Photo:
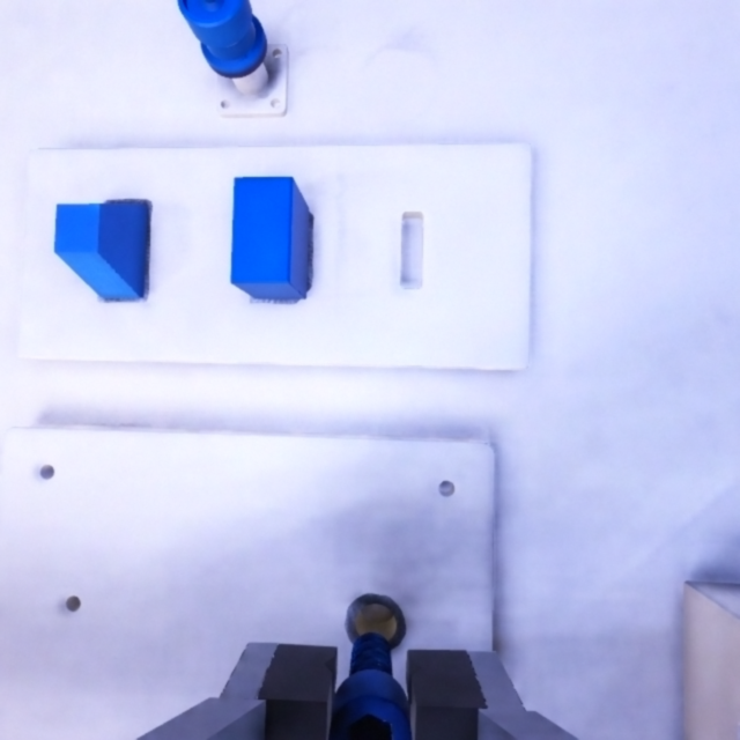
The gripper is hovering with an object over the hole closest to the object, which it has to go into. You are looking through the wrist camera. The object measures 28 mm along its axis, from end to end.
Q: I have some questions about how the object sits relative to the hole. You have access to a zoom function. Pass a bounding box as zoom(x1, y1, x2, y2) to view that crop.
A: zoom(270, 530, 480, 740)
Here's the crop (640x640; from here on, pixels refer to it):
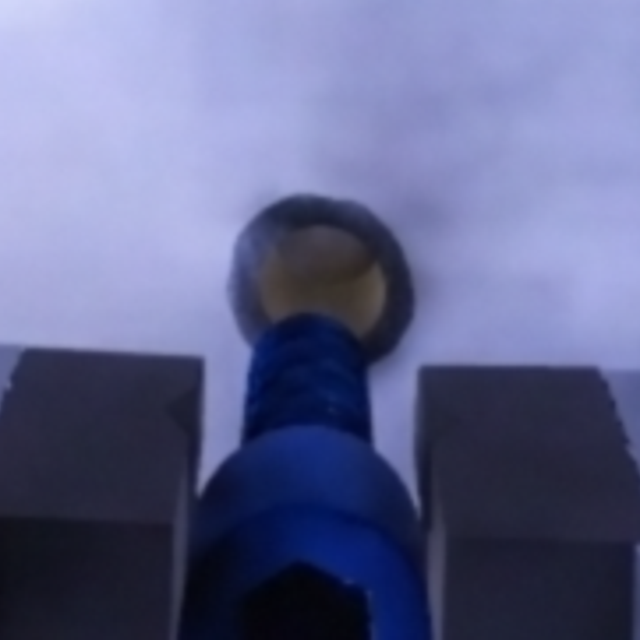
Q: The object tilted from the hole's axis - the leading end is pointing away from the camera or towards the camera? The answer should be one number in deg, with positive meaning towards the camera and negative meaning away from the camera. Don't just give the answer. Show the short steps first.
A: Leading end at (308, 372)
20 mm back along its center line: (305, 546)
If it were straight, that would be at (282, 579)
The difference has a component of 35.2 px towards the camera
At about 19.11 px/mm, that's 35.2 / 19.11 = 1.8 mm
Its back end leans asin(1.8 / 20) = 5° that way, so its leading end points away from the camera
Answer: -5
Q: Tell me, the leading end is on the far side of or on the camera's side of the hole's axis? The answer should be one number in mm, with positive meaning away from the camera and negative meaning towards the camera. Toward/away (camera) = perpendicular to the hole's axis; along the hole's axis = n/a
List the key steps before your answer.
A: Leading end at (308, 372), hole at (321, 290)
Gap along the axis ≈ 3.0 mm
Pushed straight in, it lands at (311, 348)
Its miss has a component of 59.1 px away from the camera
Scale that way ≈ 14.61 px/mm
Offset = 59.1 / 14.61 = 4.0 mm
Answer: 4.0
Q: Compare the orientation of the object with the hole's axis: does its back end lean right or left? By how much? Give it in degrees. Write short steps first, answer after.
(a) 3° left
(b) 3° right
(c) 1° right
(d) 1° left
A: Leading end at (308, 372)
20 mm back along its center line: (305, 546)
If it were straight, that would be at (282, 579)
The difference has a component of 19.5 px right
At about 18.82 px/mm, that's 19.5 / 18.82 = 1.0 mm
Its back end leans asin(1.0 / 20) = 3° that way, so its leading end points left
Answer: b
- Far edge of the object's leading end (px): (300, 436)
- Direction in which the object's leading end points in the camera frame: [0.01, 0.13, 0.99]
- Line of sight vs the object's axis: 24°
